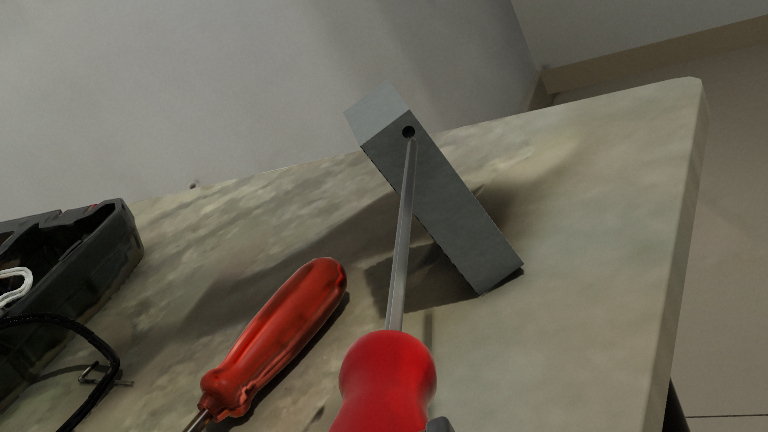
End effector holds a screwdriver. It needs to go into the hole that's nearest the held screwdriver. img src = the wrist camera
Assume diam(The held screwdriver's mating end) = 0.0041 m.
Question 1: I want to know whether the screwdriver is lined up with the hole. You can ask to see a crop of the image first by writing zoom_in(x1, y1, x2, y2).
zoom_in(380, 100, 480, 200)
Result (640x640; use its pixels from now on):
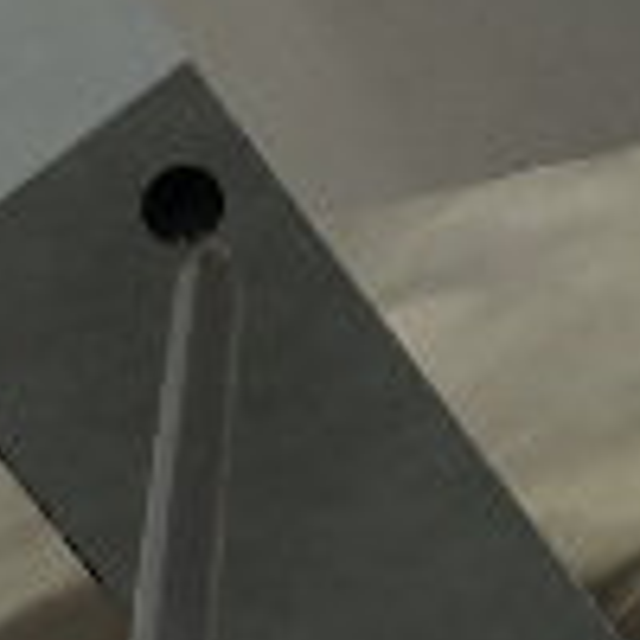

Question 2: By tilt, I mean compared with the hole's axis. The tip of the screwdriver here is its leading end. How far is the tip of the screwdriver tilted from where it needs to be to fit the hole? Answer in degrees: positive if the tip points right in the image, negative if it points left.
+14°

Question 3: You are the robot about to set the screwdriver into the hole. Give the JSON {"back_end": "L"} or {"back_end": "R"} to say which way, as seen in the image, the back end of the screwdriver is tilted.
{"back_end": "L"}

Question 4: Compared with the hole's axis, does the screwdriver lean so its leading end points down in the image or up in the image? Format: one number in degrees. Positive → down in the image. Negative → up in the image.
+1

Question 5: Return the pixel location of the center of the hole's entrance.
(183, 206)

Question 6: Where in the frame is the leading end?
(213, 252)

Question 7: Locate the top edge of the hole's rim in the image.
(183, 164)

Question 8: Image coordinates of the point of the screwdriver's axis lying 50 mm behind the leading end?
(182, 535)

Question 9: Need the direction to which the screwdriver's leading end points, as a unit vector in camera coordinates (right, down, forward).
[0.06, -0.38, 0.92]

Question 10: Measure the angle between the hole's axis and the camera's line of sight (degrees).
22°

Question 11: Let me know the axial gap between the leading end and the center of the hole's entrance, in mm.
9.4 mm

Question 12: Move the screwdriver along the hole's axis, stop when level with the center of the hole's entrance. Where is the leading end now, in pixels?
(181, 206)
